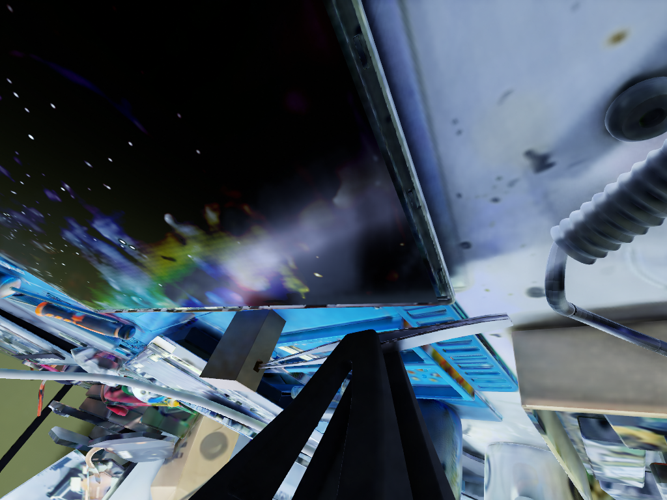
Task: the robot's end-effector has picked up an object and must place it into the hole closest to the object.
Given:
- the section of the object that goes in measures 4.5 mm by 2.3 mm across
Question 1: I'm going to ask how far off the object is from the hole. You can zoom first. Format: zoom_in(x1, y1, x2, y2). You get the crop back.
zoom_in(220, 330, 320, 430)
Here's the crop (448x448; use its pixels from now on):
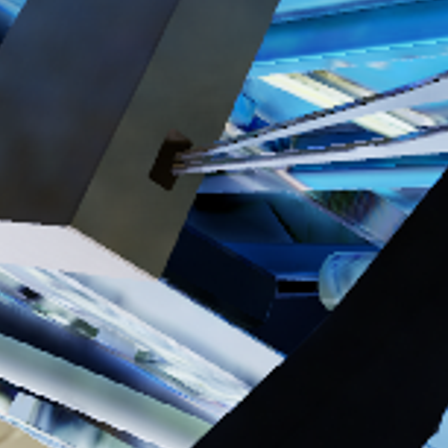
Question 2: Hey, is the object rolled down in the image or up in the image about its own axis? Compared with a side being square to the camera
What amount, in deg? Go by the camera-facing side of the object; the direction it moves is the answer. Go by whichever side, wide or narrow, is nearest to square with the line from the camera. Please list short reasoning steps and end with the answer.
Across its leading end, its midline runs from (172, 174) to (177, 153)
Square to the camera, that would run from (176, 174) to (174, 153)
So it's rolled about 24° up in the image
Answer: Up, 24°
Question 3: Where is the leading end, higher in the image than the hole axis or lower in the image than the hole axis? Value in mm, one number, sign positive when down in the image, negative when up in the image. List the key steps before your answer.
Leading end at (175, 163), hole at (170, 159)
Gap along the axis ≈ 3.6 mm
Pushed straight in, it lands at (155, 162)
Its miss has a component of 4.2 px down in the image
Scale that way ≈ 8.94 px/mm
Offset = 4.2 / 8.94 = 0.5 mm
Answer: 0.5
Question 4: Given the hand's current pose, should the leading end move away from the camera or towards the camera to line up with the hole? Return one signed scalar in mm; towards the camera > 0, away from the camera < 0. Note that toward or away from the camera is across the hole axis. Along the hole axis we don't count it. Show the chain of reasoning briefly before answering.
Leading end at (175, 163), hole at (170, 159)
Gap along the axis ≈ 3.6 mm
Pushed straight in, it lands at (155, 162)
Its miss has a component of 14.3 px towards the camera
Scale that way ≈ 6.54 px/mm
Offset = 14.3 / 6.54 = 2.2 mm
Answer: -2.2
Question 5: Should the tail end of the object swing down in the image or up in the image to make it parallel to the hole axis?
Down
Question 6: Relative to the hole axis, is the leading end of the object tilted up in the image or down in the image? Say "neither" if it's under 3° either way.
Down
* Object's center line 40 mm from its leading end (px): (420, 117)
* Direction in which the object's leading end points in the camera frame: [-0.77, 0.34, 0.54]
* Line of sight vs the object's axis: 38°
